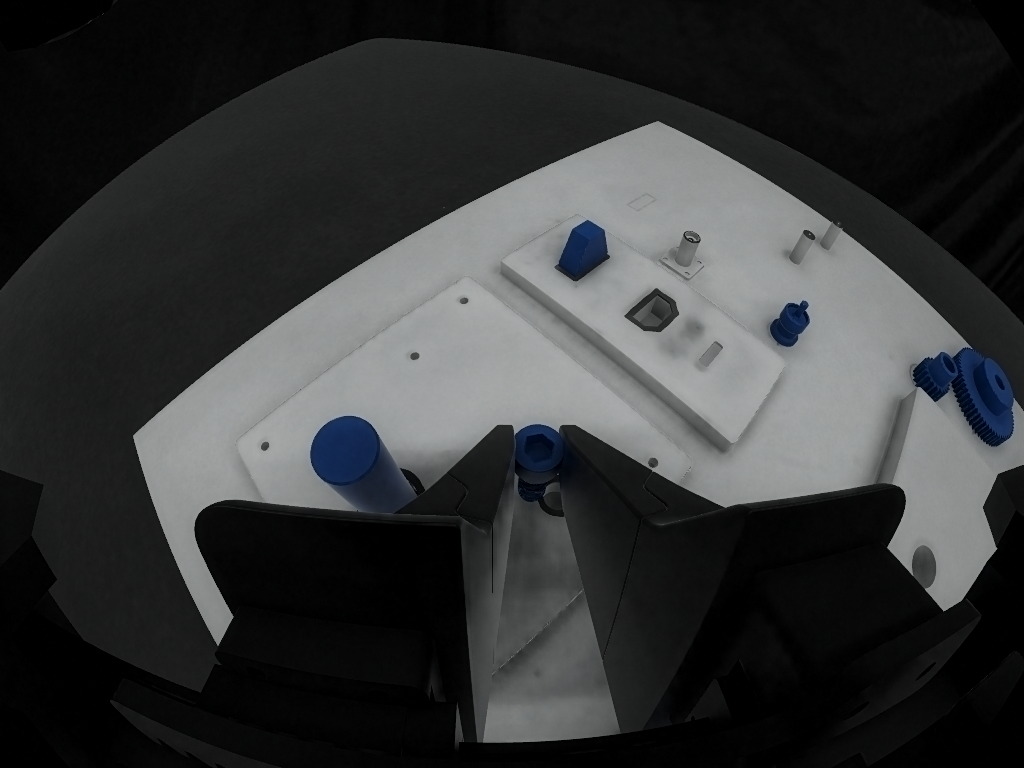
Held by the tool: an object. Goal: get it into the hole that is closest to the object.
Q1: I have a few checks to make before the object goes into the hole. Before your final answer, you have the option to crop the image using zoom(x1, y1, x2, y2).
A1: zoom(450, 400, 600, 550)
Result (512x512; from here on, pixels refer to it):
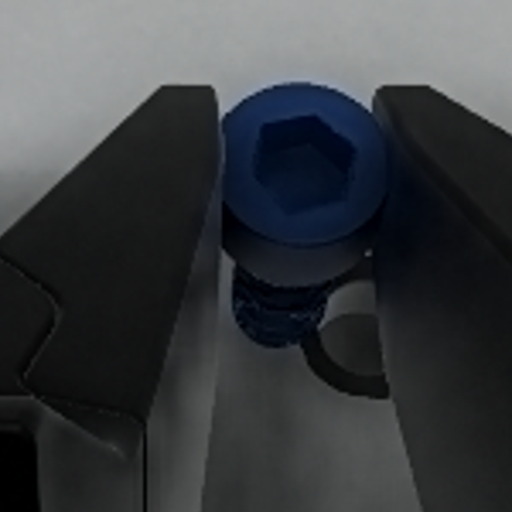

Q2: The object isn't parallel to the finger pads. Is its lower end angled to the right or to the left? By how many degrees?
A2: Right, 1°

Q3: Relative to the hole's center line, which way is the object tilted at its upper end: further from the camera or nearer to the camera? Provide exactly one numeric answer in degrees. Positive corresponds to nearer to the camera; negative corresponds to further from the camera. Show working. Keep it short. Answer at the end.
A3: If it were straight, the object would be seen about 18° from end-on
It's seen about 21° from end-on
Its upper end leans 21 - 18 = 3° further from the camera, so its lower end points nearer to the camera
Answer: -3

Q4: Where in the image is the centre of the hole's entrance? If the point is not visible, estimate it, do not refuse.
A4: x=369, y=327

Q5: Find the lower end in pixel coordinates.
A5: x=278, y=303

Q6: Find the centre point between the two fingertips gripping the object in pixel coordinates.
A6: x=275, y=152

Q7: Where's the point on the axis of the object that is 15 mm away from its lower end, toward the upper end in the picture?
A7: x=289, y=235

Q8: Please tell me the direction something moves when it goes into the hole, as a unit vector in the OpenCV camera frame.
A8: [-0.01, 0.52, 0.85]

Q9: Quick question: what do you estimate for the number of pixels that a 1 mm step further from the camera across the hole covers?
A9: 11.0

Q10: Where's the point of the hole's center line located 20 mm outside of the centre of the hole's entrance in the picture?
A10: x=399, y=248

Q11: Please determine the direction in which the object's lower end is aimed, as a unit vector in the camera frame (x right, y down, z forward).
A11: [-0.02, 0.56, 0.83]

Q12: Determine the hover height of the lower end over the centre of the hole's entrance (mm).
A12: 0.4 mm

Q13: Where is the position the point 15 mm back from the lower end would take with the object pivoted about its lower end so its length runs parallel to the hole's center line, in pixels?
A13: x=288, y=244

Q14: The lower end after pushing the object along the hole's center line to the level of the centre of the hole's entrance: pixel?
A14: x=277, y=304
